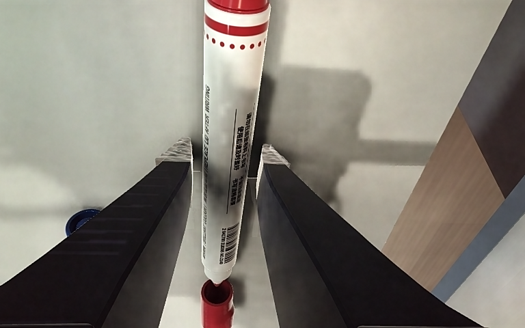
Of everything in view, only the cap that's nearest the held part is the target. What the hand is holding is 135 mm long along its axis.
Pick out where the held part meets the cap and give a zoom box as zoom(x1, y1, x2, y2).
zoom(160, 228, 260, 328)
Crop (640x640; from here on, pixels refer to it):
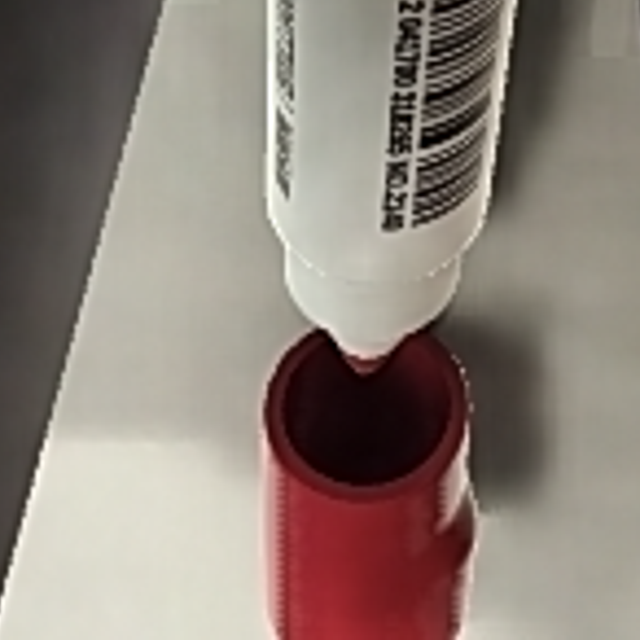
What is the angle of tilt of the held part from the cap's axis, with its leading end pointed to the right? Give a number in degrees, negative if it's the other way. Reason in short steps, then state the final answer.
Leading end at [364, 366]
30 mm back along its center line: [382, 134]
If it were straight, that would be at [376, 129]
The difference has a component of 6.5 px to the right
At about 15.6 px/mm, that's 6.5 / 15.6 = 0.4 mm
Its back end leans asin(0.4 / 30) = 1° that way, so its leading end points to the left
Answer: -1
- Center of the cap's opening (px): [366, 405]
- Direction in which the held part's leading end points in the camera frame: [-0.12, 0.72, 0.68]
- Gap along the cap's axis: 1.7 mm
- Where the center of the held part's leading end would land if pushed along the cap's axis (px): [364, 377]
